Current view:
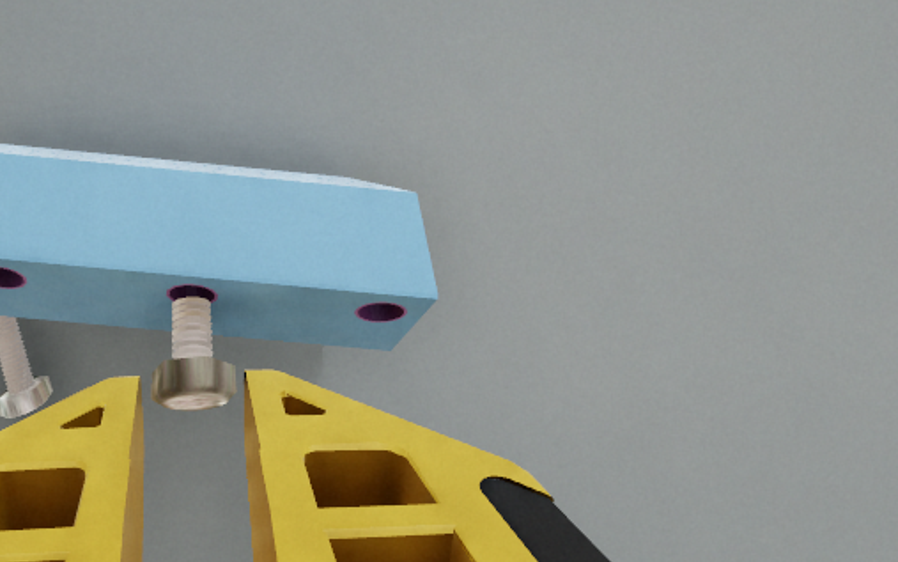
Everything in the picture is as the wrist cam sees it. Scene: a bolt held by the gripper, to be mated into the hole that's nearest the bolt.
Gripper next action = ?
Tilt the bolt's back end 5° left, pivoting on its leading end. Shift the bolt 2 mm toward the camera. Then guide it straight in.
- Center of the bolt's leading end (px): (191, 304)
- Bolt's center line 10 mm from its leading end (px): (193, 377)
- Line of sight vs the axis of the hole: 67°
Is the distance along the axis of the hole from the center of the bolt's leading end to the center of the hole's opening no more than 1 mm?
Yes
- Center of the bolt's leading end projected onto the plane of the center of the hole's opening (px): (191, 301)
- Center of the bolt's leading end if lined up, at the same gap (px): (191, 298)
